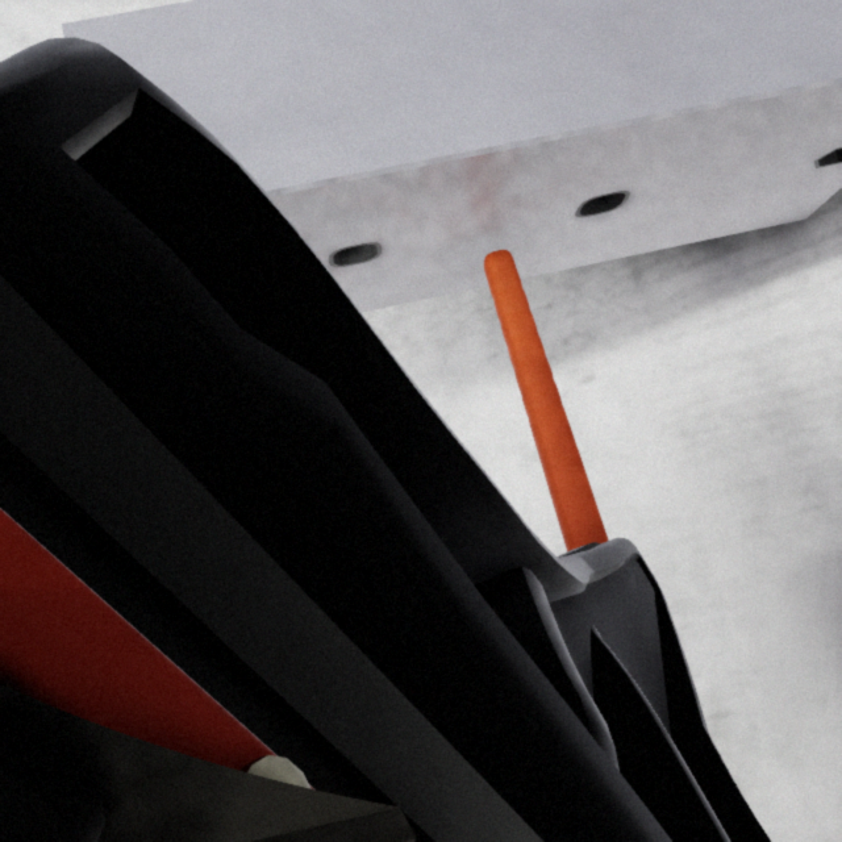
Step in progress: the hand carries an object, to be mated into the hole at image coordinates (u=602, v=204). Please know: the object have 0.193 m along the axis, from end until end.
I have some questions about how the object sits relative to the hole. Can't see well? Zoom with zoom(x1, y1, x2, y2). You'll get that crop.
zoom(200, 20, 690, 510)
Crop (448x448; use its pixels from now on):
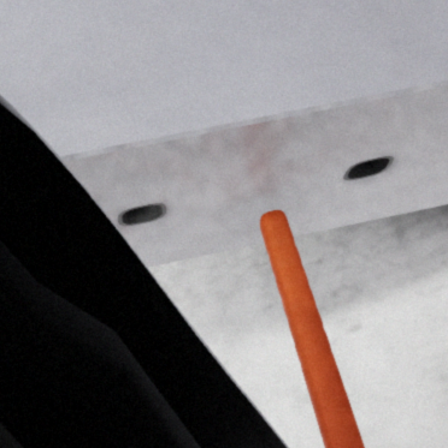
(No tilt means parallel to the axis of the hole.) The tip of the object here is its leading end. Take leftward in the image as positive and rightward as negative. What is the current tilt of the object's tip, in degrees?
3°
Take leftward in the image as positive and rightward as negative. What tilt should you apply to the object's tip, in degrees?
-3°
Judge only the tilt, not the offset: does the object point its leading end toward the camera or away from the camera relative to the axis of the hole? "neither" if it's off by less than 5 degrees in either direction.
Away
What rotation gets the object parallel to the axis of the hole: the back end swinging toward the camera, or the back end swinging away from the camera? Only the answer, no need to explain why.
Away
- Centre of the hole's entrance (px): [368, 168]
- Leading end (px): [270, 215]
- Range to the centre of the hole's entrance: 16.2 cm
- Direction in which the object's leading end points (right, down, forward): [-0.25, -0.92, 0.29]
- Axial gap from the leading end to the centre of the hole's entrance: 4 mm
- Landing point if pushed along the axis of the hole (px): [264, 191]
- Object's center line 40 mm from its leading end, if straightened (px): [328, 435]
